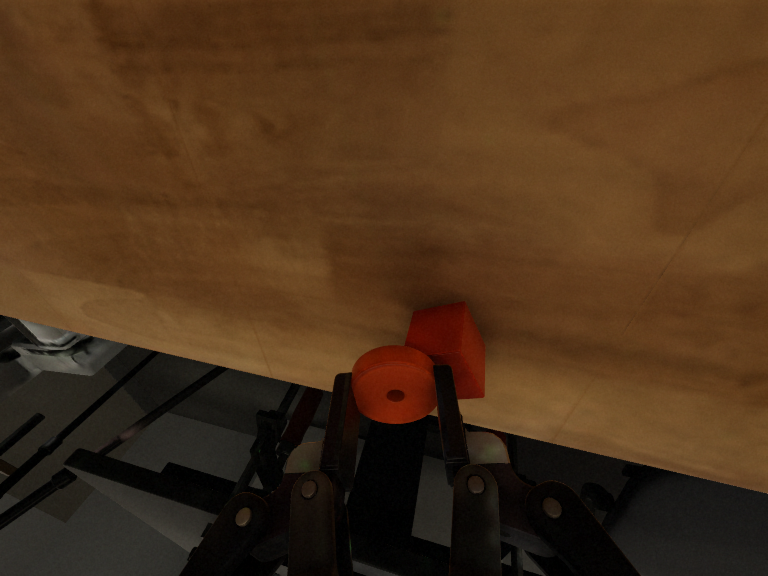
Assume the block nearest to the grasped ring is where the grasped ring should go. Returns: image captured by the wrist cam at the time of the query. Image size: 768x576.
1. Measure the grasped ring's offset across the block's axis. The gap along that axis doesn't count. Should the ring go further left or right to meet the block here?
right

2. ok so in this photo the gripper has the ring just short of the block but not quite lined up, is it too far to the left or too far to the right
too far to the left

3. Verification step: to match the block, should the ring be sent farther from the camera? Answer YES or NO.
YES

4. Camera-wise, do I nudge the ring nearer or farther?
farther

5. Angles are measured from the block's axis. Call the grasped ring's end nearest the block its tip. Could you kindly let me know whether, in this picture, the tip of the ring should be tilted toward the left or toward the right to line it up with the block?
The tip should be tilted toward the right.

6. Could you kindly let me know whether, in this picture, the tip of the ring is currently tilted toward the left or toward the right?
The tip is tilted toward the left.

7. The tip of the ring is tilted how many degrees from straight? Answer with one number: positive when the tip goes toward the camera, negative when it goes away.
-8°

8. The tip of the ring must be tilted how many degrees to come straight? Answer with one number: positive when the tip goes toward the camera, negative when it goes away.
+8°
